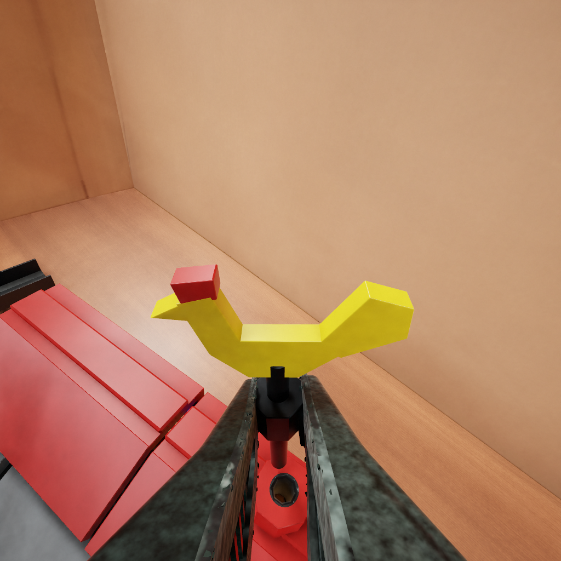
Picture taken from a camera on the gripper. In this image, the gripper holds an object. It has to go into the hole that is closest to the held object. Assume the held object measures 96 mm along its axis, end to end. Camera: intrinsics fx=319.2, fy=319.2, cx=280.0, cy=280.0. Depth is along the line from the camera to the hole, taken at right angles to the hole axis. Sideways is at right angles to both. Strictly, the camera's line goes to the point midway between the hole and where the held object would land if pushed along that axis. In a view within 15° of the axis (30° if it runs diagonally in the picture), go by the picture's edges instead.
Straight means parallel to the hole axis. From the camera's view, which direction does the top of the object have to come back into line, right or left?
Right
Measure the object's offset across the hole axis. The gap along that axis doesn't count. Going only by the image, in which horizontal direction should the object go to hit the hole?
Rightward
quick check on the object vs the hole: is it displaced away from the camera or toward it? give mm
away from the camera, 5 mm
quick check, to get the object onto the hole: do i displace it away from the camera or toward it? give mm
toward the camera, 5 mm
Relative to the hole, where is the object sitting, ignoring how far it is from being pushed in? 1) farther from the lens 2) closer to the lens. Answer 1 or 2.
1
